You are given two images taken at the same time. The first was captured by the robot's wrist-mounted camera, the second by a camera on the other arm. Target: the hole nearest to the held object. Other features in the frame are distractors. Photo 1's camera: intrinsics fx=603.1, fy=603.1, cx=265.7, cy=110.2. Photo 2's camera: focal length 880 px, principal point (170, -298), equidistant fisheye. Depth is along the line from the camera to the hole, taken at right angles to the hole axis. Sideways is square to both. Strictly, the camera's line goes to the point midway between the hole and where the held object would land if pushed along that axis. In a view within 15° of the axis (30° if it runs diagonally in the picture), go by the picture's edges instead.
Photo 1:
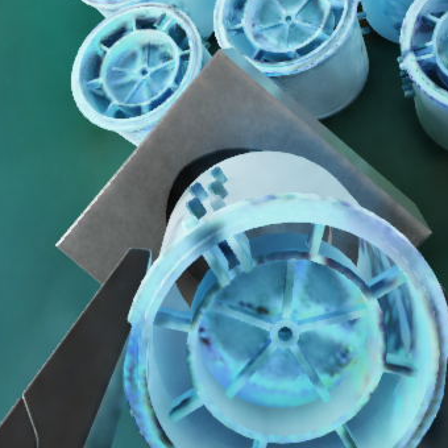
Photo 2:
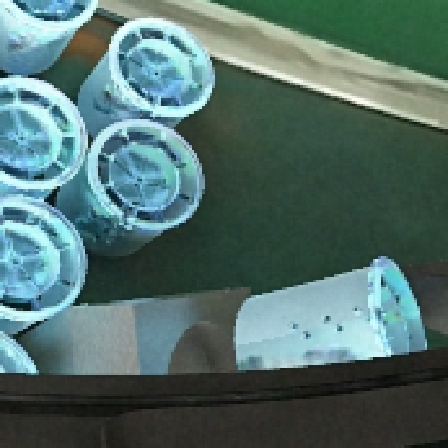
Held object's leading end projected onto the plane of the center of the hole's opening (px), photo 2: (210, 360)
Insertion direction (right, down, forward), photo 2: [-0.81, 0.41, 0.42]
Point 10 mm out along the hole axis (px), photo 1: (236, 248)
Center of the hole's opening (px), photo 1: (241, 236)
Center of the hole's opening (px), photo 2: (207, 385)
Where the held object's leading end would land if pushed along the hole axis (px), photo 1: (272, 220)

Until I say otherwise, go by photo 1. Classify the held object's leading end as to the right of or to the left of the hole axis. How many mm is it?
7 mm right

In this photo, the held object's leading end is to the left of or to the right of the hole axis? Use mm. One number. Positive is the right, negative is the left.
+7

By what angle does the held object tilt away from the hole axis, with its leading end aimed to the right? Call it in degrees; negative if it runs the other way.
-9

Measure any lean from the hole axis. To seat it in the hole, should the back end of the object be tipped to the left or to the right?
left

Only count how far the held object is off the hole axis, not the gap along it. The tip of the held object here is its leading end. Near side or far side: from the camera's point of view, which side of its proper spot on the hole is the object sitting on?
Near side

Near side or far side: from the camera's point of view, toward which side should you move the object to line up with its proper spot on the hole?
Far side
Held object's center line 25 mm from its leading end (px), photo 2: (327, 344)
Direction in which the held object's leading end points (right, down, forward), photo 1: [-0.08, -0.11, 0.99]

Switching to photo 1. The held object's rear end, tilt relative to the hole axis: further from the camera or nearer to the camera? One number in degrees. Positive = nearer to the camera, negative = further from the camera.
+3

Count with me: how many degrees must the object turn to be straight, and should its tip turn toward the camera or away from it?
3 degrees, toward the camera.
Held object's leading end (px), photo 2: (266, 357)
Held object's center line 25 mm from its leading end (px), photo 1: (274, 289)
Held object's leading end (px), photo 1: (265, 249)

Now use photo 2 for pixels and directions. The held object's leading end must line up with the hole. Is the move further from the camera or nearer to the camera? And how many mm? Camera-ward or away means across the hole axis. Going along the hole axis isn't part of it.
2 mm nearer
